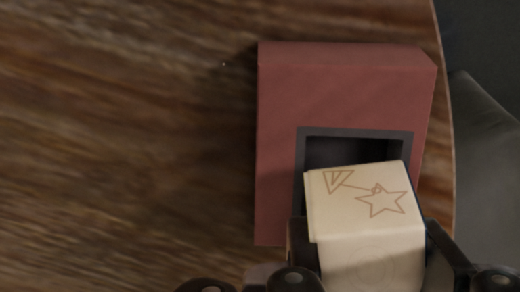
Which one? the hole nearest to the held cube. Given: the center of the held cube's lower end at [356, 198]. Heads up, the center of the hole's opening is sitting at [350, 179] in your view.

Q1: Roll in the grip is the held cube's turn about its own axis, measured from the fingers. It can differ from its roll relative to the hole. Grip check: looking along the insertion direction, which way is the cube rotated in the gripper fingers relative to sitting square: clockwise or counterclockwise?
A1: Counterclockwise

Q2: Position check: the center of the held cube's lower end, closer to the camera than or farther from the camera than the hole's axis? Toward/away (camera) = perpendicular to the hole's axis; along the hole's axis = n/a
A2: Farther

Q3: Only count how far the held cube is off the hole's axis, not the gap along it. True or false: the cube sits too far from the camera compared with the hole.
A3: True

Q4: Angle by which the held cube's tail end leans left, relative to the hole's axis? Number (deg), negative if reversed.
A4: 4

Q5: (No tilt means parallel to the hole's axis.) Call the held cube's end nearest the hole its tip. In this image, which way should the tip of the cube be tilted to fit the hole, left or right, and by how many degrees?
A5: Left, 4 degrees

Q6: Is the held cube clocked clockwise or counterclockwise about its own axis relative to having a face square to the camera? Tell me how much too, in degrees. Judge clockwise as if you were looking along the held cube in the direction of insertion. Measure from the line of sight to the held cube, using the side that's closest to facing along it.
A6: Clockwise, 3°

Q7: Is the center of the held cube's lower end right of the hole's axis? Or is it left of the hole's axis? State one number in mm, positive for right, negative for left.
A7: 0.2

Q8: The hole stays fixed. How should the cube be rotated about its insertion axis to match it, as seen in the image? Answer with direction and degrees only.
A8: clockwise 12 degrees

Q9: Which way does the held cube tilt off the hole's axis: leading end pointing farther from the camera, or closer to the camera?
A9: Closer
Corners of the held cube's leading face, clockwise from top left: [302, 169], [403, 155], [406, 225], [315, 236]
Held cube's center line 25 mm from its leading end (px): [368, 258]
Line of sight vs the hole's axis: 31°
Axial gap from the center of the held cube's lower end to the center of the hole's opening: 9.9 mm
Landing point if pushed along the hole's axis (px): [352, 183]
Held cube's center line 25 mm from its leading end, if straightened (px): [370, 245]
